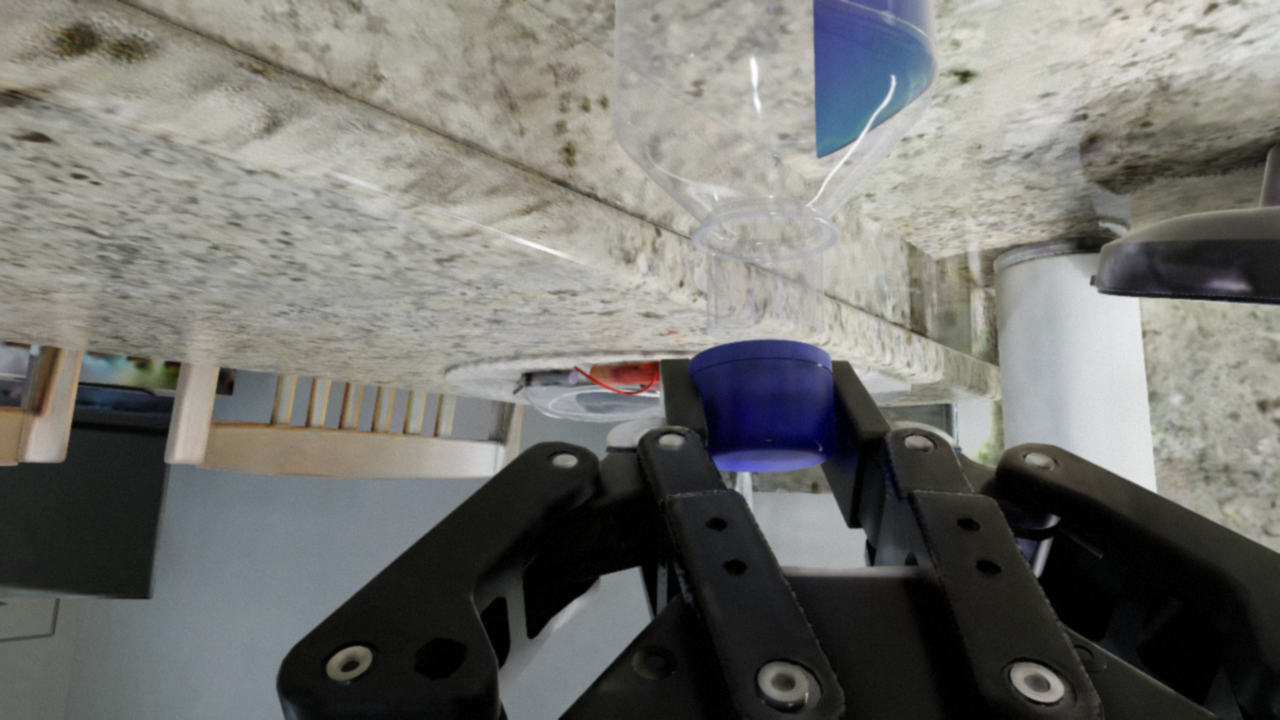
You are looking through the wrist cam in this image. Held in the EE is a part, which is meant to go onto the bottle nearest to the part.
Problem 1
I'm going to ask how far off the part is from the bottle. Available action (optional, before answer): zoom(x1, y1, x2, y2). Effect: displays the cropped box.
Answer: zoom(620, 250, 870, 500)
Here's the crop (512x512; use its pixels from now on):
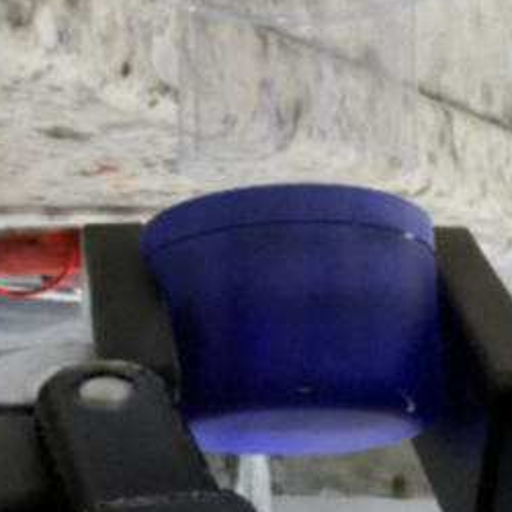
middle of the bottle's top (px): (296, 166)
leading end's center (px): (283, 232)
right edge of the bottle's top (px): (420, 165)
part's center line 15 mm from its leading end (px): (290, 367)
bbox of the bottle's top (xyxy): [178, 140, 419, 189]
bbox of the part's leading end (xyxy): [139, 181, 431, 274]
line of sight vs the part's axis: 72 deg
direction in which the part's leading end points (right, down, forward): [0.00, -0.95, 0.33]
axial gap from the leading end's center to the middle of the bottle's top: 6.3 mm
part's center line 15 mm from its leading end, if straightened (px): (283, 371)
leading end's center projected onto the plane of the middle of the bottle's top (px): (283, 175)
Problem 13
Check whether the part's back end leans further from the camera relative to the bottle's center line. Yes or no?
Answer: no
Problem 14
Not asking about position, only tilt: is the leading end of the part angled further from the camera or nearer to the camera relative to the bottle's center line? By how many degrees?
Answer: 9 deg further
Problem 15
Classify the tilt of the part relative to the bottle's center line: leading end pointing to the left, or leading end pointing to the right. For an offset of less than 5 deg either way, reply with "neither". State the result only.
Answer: neither
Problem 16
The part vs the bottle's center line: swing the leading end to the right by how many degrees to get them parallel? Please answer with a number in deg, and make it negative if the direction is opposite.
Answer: +3
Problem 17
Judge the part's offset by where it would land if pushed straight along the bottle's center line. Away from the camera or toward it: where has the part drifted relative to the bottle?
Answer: Away from it
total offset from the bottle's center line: 4.8 mm
